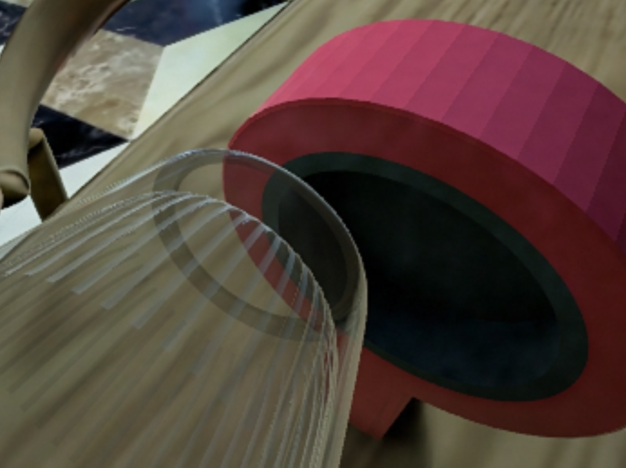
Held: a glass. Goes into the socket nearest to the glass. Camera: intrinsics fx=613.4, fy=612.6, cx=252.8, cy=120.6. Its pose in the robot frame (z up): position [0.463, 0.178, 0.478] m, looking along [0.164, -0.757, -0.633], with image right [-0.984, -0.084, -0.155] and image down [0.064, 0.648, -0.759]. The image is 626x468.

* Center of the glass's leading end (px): (256, 243)
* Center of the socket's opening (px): (401, 284)
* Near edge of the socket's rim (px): (468, 216)
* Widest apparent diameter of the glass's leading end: 237 px
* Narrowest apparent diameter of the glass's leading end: 144 px
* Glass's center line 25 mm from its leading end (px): (197, 321)
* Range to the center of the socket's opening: 14.7 cm
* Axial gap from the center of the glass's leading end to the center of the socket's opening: 10.3 mm
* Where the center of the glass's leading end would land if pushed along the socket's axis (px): (280, 214)
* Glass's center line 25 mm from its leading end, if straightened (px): (189, 326)

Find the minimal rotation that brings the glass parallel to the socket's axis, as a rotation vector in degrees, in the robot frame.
[-7, 4, -7]

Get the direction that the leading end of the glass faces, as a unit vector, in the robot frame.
[-0.40, -0.91, -0.14]

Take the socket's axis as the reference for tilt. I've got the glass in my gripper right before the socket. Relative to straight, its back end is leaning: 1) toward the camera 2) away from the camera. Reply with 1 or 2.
1

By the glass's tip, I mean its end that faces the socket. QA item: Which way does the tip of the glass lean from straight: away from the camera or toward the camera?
The tip leans 10° away from the camera.

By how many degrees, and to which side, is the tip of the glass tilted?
3° to the left

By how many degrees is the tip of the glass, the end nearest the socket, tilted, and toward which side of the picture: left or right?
3° to the left
